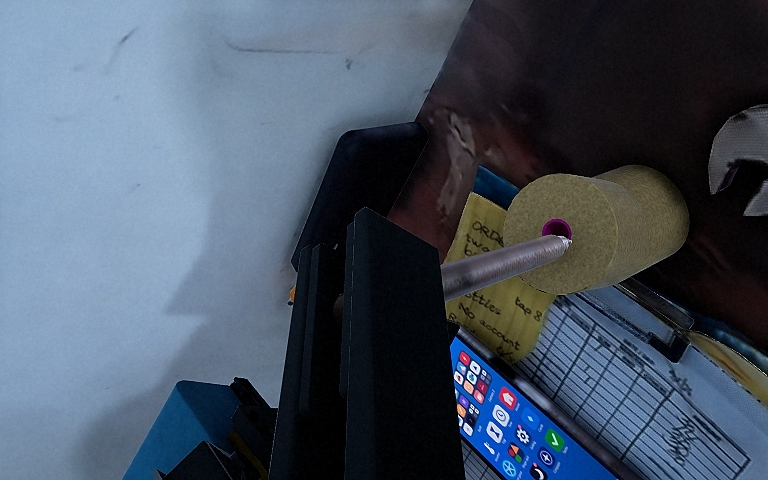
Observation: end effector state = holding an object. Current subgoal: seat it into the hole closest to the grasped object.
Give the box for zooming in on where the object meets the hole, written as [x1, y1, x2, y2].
[530, 190, 630, 290]
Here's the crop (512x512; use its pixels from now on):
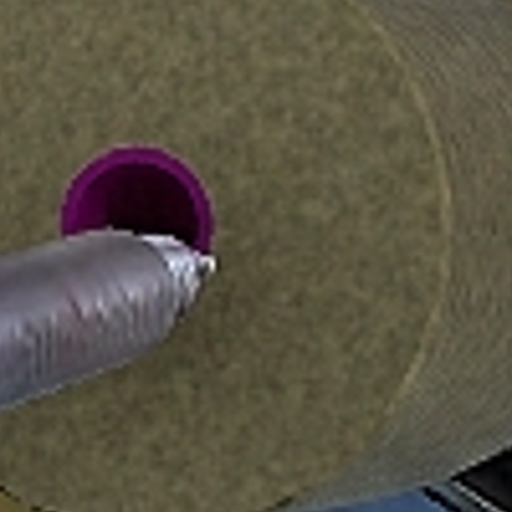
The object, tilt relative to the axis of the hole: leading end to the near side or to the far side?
Far side
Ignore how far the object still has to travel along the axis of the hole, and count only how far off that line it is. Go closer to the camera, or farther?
Farther.
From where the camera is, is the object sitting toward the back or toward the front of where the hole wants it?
front
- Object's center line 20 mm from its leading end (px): (115, 293)
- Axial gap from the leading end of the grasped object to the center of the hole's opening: 3 mm
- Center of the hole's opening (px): (135, 227)
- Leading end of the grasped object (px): (209, 263)
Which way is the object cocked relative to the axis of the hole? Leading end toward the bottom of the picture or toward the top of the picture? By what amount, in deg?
5.5 deg up
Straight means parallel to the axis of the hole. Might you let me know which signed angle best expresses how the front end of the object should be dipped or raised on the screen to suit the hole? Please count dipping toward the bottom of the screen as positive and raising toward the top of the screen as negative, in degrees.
+5.5°
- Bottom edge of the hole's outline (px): (137, 293)
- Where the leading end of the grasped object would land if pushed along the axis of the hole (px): (226, 262)
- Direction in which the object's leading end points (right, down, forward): [0.57, -0.11, 0.81]
